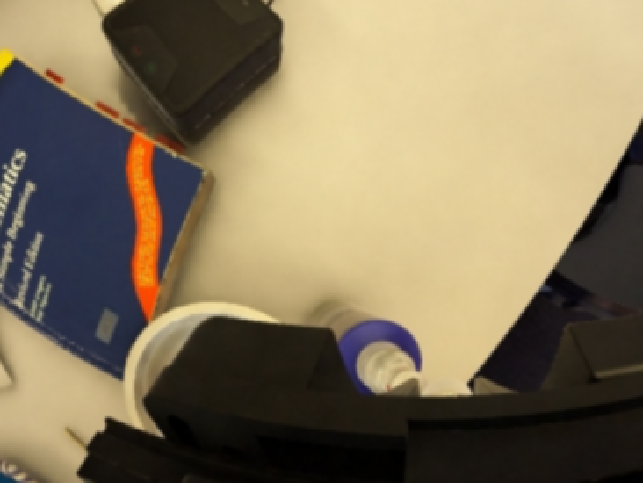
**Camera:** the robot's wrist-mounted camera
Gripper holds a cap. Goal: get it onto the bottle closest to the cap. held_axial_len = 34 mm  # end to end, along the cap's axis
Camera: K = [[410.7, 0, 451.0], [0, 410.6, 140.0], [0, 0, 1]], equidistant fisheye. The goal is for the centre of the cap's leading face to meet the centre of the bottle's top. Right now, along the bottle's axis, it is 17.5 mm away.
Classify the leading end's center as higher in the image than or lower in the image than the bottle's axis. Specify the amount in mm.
Lower, 3 mm
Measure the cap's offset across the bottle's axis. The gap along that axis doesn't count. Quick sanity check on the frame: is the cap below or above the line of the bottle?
Below
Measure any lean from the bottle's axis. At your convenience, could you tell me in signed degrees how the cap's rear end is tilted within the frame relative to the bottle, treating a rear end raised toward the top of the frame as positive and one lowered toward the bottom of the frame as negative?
+7.8°
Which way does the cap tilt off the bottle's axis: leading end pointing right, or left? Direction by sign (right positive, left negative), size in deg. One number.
24.7
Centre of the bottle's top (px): (409, 388)
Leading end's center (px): (447, 402)
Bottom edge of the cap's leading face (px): (447, 427)
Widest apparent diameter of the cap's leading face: 54 px
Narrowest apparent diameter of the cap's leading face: 49 px
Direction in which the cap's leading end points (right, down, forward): [-0.01, 0.43, 0.90]
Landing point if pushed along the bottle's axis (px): (430, 391)
